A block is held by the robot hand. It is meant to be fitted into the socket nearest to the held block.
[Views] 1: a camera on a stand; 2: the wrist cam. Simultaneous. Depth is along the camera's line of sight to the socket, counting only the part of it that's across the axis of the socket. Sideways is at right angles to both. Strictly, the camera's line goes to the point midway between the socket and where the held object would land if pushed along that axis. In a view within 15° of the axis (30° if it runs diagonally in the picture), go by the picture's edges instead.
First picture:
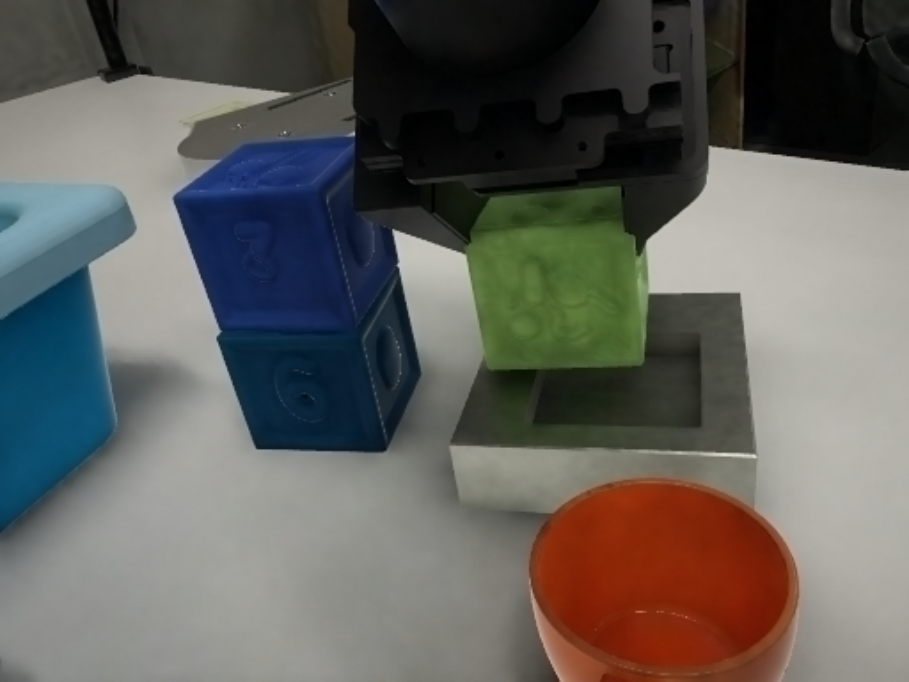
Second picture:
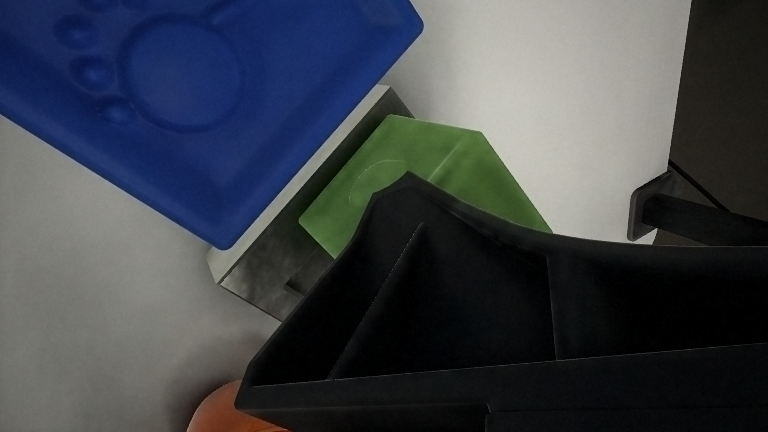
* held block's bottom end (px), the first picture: [572, 328]
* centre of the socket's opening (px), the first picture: [616, 375]
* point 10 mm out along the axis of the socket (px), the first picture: [615, 350]
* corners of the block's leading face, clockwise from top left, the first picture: [513, 296], [649, 289], [644, 368], [486, 372]
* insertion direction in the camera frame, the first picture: [0.15, 0.85, 0.51]
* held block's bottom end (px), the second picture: [386, 206]
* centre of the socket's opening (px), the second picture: [369, 267]
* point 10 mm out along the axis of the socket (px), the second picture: [381, 277]
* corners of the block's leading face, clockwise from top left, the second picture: [389, 110], [460, 195], [383, 288], [295, 219]
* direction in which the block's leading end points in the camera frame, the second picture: [-0.48, -0.30, 0.83]
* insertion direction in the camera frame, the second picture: [-0.50, -0.31, 0.81]
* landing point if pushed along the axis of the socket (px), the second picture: [381, 203]
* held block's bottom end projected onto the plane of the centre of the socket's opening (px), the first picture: [572, 338]

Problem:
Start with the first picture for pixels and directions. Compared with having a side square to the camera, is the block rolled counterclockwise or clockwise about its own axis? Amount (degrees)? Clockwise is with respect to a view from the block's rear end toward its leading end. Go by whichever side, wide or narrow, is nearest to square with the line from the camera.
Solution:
10° clockwise

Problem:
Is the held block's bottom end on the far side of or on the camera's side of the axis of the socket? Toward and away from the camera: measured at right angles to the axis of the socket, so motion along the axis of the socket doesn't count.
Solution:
far side

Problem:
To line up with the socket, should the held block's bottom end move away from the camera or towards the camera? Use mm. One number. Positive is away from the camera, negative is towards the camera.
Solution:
-26.1
